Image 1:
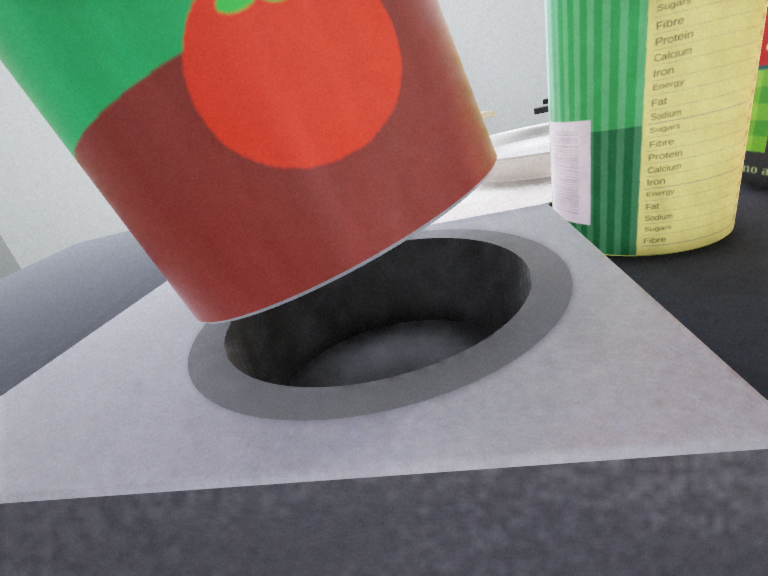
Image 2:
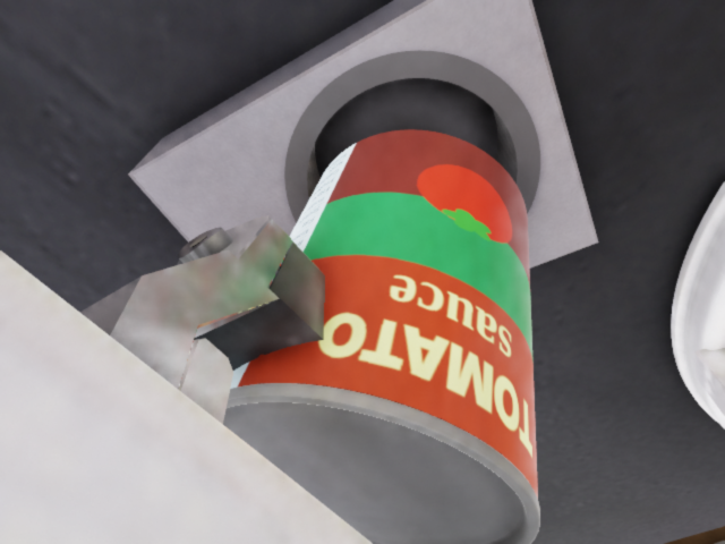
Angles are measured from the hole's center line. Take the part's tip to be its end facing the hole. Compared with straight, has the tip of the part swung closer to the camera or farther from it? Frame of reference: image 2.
closer
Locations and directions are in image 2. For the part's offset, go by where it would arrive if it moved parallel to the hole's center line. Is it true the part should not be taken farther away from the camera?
Yes
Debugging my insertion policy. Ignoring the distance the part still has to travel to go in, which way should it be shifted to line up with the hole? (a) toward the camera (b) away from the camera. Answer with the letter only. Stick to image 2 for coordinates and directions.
a
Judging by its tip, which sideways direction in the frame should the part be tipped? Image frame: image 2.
Left
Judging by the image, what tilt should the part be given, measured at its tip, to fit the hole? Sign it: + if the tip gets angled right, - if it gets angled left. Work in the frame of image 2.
-14°
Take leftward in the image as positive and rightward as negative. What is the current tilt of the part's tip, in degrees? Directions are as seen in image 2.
-14°
